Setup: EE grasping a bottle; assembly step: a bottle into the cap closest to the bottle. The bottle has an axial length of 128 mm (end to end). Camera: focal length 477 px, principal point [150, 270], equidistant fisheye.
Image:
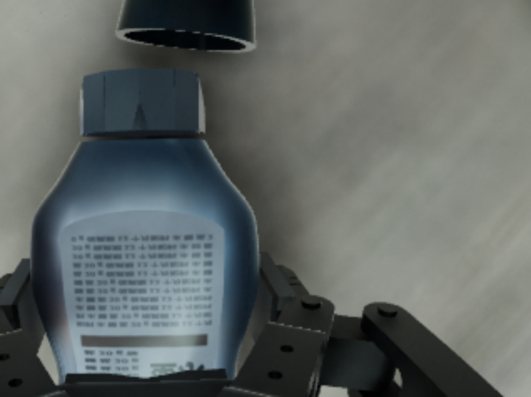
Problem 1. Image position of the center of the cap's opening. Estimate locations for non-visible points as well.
[184, 40]

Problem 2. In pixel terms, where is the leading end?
[140, 78]

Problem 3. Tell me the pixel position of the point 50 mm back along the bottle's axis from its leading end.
[144, 251]

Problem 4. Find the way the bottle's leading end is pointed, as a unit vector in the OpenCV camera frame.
[-0.02, -0.97, -0.23]

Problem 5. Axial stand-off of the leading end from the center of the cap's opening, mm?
12.2 mm

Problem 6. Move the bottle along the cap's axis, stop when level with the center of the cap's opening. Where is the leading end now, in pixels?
[144, 36]

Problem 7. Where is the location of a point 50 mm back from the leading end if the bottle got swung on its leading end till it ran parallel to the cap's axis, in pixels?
[127, 246]

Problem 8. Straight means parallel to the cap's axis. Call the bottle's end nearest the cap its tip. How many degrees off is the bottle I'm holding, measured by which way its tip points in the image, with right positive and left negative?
-6°

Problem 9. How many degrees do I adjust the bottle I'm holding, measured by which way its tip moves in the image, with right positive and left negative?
6°

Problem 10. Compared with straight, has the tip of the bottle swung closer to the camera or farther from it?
farther

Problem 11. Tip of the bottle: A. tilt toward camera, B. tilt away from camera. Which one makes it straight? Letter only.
A

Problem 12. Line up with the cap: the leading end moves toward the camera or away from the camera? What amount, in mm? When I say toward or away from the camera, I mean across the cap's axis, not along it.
Hard to tell from this view: somewhere between 7.0 mm toward and 8.0 mm away. I'd look again from closer, or from another side.
